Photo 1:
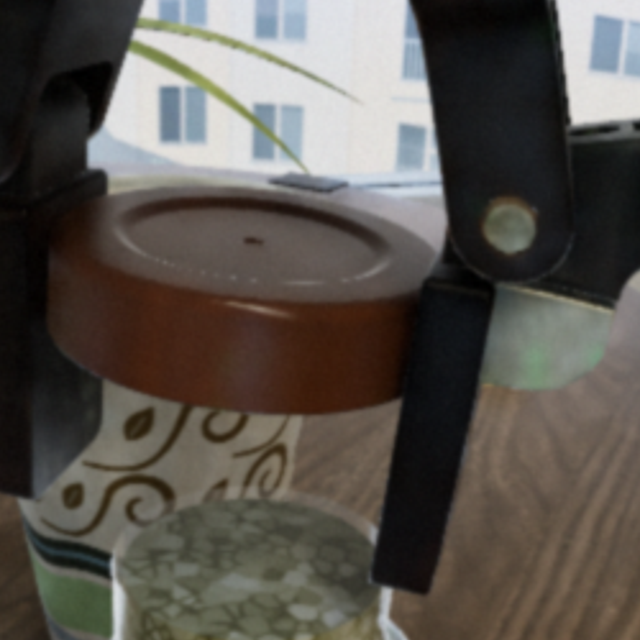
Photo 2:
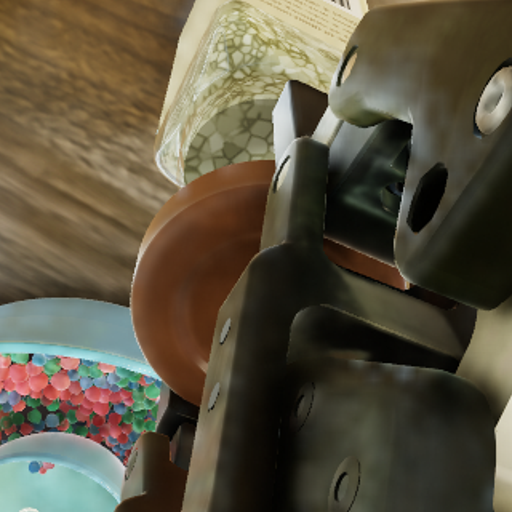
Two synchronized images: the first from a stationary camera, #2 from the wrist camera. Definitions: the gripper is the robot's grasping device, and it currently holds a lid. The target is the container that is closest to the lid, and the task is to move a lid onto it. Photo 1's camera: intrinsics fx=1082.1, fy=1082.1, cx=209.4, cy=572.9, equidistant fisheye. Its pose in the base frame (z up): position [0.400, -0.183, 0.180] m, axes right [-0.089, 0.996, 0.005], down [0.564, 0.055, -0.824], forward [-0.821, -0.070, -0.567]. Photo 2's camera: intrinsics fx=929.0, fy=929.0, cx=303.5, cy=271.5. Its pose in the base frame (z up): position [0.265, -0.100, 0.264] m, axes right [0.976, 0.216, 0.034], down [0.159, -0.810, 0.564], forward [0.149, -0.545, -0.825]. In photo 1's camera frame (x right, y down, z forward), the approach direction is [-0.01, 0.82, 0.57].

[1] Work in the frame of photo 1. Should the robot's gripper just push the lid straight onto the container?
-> Not yet. Tilt the lid's back end 5° left, pivoting on its leading end. Move the lid 2.1 mm right. Then push it straight on.
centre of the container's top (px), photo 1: (254, 554)
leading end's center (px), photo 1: (243, 330)
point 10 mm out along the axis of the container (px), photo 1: (256, 488)
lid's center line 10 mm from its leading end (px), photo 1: (252, 248)
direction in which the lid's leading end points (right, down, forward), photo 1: [-0.09, 0.81, 0.58]
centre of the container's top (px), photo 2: (269, 181)
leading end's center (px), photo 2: (268, 280)
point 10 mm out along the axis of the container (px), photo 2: (269, 207)
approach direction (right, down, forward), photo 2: [-0.03, -0.56, 0.83]
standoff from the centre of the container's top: 31.1 mm
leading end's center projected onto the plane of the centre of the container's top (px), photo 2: (267, 190)
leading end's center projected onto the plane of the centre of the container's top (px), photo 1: (238, 554)

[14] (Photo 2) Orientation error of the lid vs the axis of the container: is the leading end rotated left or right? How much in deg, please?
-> left, 1°

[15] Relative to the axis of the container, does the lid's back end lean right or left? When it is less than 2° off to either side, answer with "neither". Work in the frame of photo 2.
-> neither
